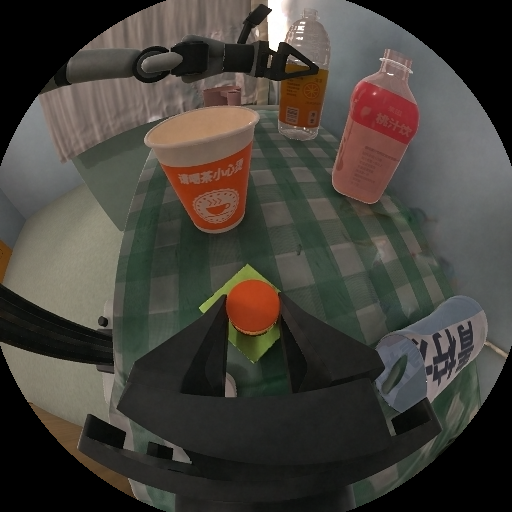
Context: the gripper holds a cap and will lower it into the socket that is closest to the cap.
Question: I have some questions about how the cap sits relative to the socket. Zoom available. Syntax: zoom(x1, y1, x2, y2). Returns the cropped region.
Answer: zoom(180, 270, 280, 370)
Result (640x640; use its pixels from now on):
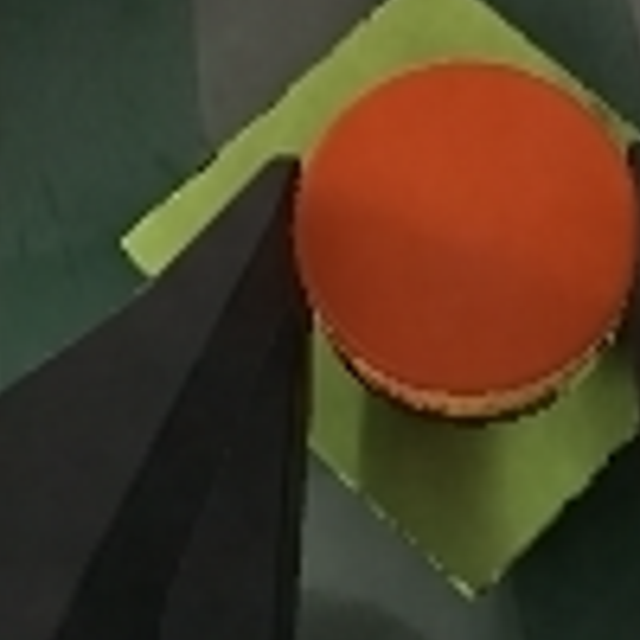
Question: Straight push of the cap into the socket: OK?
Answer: Not yet. Swing the cap's upper end 3° up in the image, pivoting on its lower end. Then push it straight in.
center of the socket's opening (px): [469, 270]
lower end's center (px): [467, 256]
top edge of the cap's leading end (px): [468, 106]
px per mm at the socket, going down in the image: 8.8
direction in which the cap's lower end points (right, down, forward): [-0.01, 0.47, 0.88]
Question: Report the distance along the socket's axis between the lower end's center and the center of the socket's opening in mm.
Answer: Unclear when looking along the axis: about 1 to 15 mm. A look from the side would help.
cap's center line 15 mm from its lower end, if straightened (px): [466, 216]
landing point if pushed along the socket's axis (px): [468, 274]
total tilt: 3°
